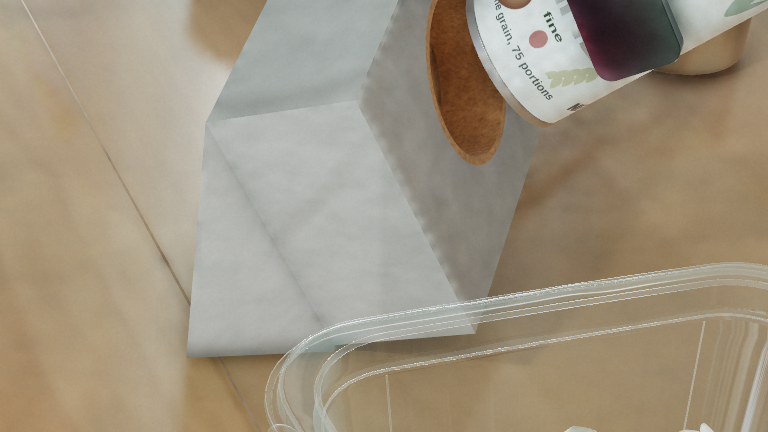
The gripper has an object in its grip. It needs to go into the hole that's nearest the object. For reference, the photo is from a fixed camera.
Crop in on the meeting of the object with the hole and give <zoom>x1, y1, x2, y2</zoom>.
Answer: <zoom>360, 0, 670, 310</zoom>
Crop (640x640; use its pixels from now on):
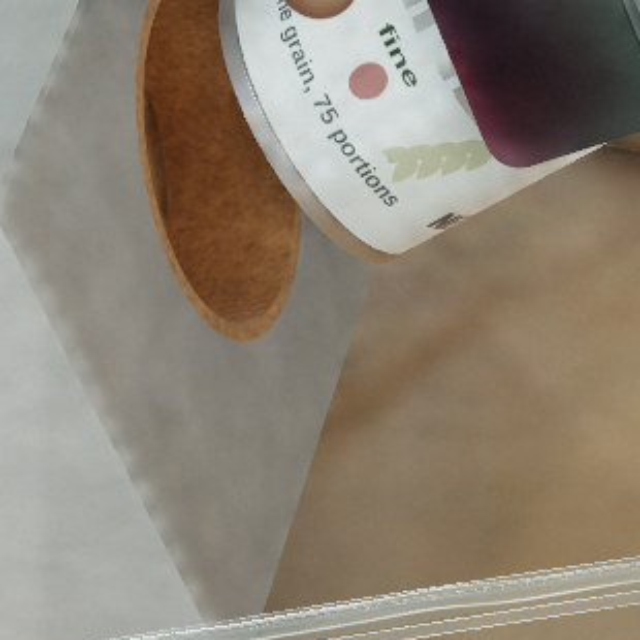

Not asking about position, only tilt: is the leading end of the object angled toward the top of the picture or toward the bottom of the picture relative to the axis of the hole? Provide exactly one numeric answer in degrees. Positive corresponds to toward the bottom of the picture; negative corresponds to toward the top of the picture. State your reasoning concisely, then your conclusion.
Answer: Leading end at [312, 119]
10 mm back along its center line: [377, 83]
If it were straight, that would be at [385, 108]
The difference has a component of 26.3 px toward the top of the picture
At about 7.97 px/mm, that's 26.3 / 7.97 = 3.3 mm
Its tail end leans asin(3.3 / 10) = 19° that way, so its leading end points toward the bottom of the picture
Answer: 19

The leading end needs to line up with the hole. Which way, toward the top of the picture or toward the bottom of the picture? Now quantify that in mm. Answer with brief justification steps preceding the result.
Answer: Leading end at [312, 119], hole at [222, 147]
Gap along the axis ≈ 11.5 mm
Pushed straight in, it lands at [230, 132]
Its miss has a component of 13.9 px toward the top of the picture
Scale that way ≈ 7.83 px/mm
Offset = 13.9 / 7.83 = 1.8 mm
Answer: down, 1.8 mm

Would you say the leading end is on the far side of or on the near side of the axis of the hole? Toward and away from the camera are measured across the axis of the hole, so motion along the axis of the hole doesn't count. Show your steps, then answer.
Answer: Leading end at [312, 119], hole at [222, 147]
Gap along the axis ≈ 11.5 mm
Pushed straight in, it lands at [230, 132]
Its miss has a component of 10.4 px to the far side
Scale that way ≈ 3.16 px/mm
Offset = 10.4 / 3.16 = 3.3 mm
Answer: far side
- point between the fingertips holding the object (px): [617, 79]
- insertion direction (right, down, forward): [-0.89, 0.10, 0.45]
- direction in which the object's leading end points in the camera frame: [-0.79, 0.42, 0.45]
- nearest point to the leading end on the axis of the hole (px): [304, 135]
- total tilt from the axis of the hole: 19°
